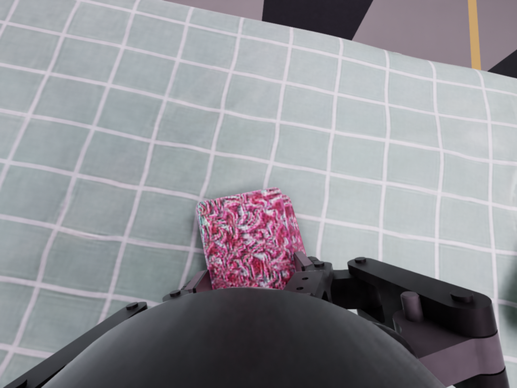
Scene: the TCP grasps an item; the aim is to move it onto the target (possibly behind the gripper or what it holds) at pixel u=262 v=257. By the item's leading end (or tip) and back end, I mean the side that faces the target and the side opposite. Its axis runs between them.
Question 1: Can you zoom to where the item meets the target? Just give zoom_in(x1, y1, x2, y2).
zoom_in(150, 160, 370, 380)
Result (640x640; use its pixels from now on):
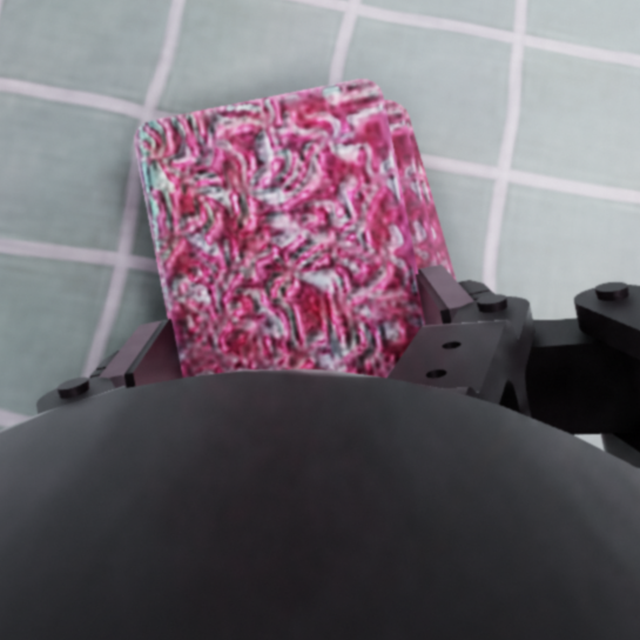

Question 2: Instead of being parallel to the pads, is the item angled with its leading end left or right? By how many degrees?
Unclear from this view: somewhere between 8.0° left and 20.0° right. I'd look again from closer, or from another side.

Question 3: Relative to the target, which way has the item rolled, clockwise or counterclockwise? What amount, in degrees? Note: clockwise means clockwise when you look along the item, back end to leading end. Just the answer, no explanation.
Clockwise, 0.3°

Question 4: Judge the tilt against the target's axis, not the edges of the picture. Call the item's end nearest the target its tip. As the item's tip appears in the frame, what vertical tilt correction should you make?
Tip tilted down

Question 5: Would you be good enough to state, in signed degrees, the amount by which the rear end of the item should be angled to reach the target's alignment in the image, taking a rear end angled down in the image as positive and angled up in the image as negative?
-14.6°

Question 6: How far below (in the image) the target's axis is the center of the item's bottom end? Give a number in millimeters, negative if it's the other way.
-0.4

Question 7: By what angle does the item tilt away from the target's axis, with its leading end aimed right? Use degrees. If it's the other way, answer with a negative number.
12.0
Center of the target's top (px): (328, 284)
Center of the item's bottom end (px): (337, 283)
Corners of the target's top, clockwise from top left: (184, 134), (401, 96), (482, 445), (243, 503)
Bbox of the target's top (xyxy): [184, 96, 482, 503]
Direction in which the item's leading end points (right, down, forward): [0.13, -0.01, 0.99]

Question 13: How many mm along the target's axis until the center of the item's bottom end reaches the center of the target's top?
Unclear when looking along the axis: probably 15 to 34 mm. A side view would help.
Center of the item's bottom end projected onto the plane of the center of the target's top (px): (328, 283)
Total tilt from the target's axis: 19.0°
